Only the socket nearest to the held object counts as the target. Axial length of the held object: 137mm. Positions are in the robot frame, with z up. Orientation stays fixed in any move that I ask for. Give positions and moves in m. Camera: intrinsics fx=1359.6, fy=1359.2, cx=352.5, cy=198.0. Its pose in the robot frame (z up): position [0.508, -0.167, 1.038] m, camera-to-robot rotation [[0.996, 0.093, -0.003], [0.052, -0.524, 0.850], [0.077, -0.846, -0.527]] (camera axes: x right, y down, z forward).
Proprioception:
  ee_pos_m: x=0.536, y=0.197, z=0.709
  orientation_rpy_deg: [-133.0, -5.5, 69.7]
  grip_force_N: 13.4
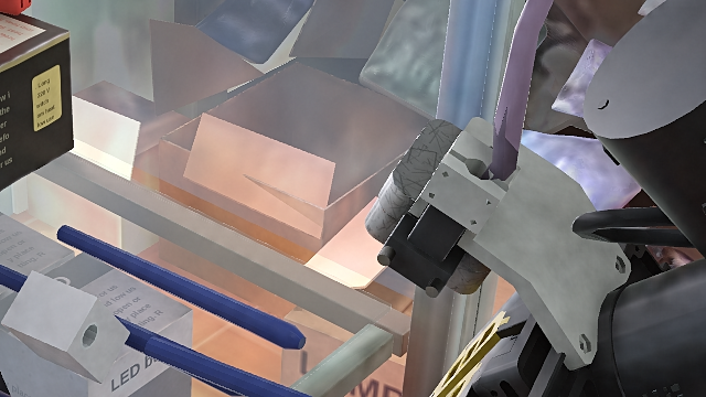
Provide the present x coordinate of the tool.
0.536
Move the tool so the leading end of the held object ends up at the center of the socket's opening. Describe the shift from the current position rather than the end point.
x=-0.025, y=0.009, z=-0.005
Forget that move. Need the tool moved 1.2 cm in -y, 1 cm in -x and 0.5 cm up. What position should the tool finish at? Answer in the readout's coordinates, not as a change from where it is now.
x=0.526, y=0.185, z=0.714
